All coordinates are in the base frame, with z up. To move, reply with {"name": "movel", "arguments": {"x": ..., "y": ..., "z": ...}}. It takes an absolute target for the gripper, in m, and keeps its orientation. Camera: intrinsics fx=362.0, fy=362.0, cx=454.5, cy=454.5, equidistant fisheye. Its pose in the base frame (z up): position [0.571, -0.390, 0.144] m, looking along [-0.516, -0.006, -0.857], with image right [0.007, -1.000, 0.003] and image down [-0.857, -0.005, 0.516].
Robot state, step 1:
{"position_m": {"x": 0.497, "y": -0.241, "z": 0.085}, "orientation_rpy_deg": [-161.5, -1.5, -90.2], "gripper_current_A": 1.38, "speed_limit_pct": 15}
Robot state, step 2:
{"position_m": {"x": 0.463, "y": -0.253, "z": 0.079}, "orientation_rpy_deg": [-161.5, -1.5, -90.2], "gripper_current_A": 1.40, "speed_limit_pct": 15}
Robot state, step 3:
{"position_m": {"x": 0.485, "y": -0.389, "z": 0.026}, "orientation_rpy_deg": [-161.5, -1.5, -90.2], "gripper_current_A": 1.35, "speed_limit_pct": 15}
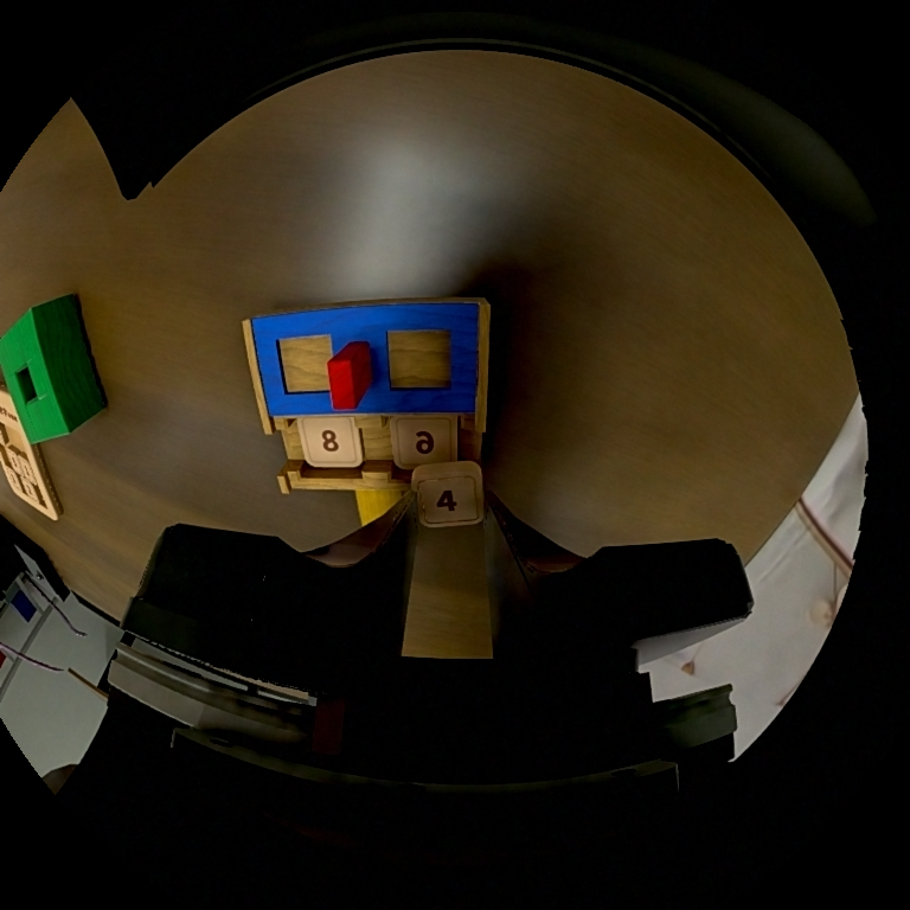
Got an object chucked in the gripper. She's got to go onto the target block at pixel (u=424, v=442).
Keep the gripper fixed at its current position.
{"name": "movel", "arguments": {"x": 0.485, "y": -0.389, "z": 0.026}}

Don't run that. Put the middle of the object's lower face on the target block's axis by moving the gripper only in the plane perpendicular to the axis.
{"name": "movel", "arguments": {"x": 0.502, "y": -0.378, "z": 0.026}}

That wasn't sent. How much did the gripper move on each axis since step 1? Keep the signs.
{"x": -0.012, "y": -0.148, "z": -0.059}
